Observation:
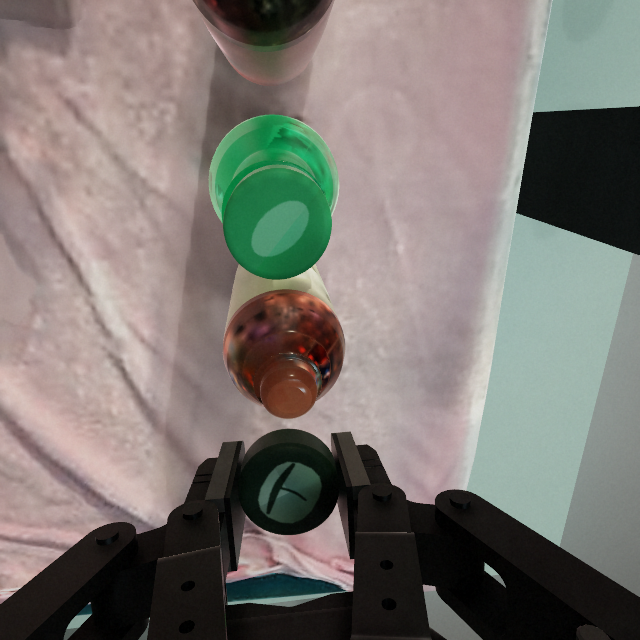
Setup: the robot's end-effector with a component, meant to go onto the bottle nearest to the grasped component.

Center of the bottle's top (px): [289, 400]
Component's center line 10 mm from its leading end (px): [290, 484]
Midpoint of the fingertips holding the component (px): [289, 471]
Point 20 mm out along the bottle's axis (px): [292, 427]
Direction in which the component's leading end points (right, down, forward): [-0.09, -0.13, 0.99]
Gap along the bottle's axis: 52.9 mm
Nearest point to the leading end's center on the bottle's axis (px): [297, 486]
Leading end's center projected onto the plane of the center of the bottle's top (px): [283, 385]
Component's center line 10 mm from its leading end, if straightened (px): [291, 491]

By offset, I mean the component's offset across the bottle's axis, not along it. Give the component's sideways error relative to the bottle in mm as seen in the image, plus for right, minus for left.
-2.1 mm

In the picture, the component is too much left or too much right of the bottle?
Too much left

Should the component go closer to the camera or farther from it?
Farther

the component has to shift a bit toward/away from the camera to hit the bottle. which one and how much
away, 7.7 mm

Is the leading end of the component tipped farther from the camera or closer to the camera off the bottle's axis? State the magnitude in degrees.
16° farther

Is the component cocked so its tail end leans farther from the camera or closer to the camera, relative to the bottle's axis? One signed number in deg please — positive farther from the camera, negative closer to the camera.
-16
